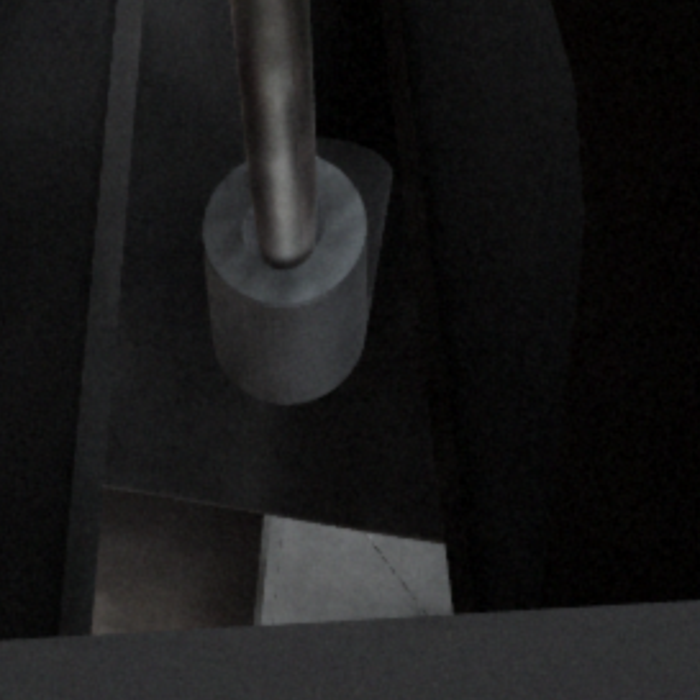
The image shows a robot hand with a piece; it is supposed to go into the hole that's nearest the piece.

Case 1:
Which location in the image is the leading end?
[288, 248]
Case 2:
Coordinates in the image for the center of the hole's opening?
[284, 224]
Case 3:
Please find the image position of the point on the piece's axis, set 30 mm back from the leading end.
[277, 72]
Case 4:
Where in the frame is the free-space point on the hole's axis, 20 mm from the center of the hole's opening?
[279, 103]
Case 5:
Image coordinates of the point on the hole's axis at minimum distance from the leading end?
[284, 217]
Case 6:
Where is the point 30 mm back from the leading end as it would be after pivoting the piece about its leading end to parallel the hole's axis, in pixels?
[280, 56]
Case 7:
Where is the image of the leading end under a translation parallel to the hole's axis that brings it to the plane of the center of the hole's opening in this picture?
[288, 255]
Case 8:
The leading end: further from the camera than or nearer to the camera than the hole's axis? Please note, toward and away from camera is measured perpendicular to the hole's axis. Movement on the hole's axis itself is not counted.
Nearer
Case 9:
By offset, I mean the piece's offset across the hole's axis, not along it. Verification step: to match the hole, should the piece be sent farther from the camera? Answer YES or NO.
YES
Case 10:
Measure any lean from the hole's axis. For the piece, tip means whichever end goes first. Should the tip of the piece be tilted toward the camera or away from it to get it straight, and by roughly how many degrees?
Toward the camera, 3°
